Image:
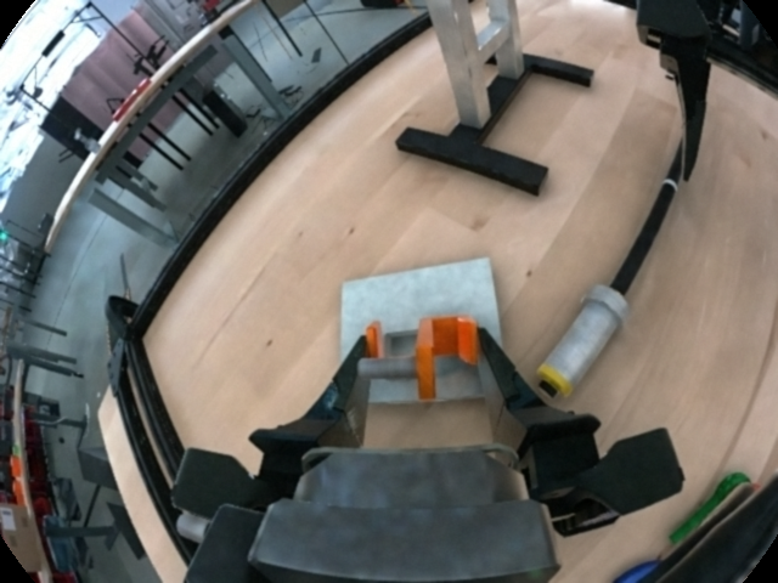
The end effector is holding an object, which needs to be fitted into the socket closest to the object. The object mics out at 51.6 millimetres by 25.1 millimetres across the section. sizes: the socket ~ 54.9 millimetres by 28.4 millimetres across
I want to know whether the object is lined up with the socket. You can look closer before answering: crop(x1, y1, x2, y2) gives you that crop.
crop(310, 200, 490, 380)
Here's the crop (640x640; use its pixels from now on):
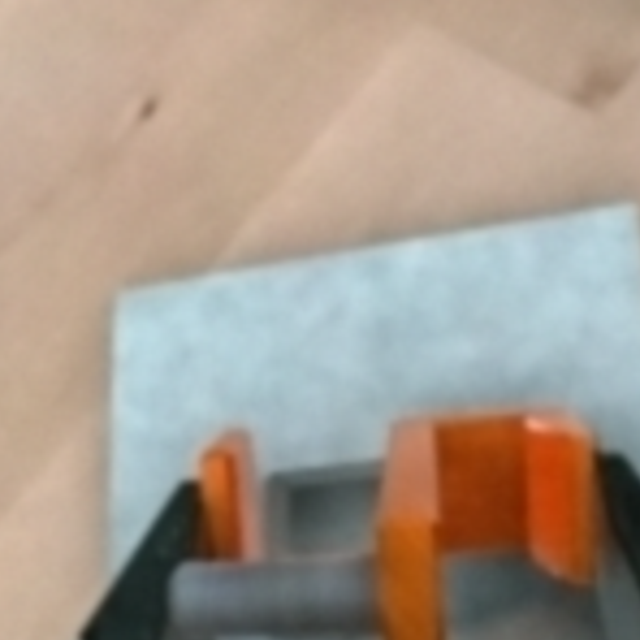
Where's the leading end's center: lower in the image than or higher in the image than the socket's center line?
Higher
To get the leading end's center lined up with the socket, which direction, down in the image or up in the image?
Down
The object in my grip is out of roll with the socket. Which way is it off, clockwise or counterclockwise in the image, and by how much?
Clockwise, by 3°.
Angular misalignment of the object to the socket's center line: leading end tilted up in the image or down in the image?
Up
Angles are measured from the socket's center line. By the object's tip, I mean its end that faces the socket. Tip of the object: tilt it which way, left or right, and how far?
11° to the right
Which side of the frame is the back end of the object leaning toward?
Right
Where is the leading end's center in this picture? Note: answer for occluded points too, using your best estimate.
(398, 500)
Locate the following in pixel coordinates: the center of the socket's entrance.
(433, 540)
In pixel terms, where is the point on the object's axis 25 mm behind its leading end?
(394, 545)
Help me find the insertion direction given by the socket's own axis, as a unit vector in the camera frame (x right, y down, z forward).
[0.34, 0.35, 0.87]
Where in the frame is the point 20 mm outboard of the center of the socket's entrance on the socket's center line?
(403, 516)
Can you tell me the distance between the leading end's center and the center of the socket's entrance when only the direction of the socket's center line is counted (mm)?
10.3 mm
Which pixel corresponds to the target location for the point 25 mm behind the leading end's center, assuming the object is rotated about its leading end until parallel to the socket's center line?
(351, 460)
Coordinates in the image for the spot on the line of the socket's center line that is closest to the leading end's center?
(418, 528)
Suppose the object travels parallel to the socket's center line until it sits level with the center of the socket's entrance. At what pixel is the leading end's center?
(413, 513)
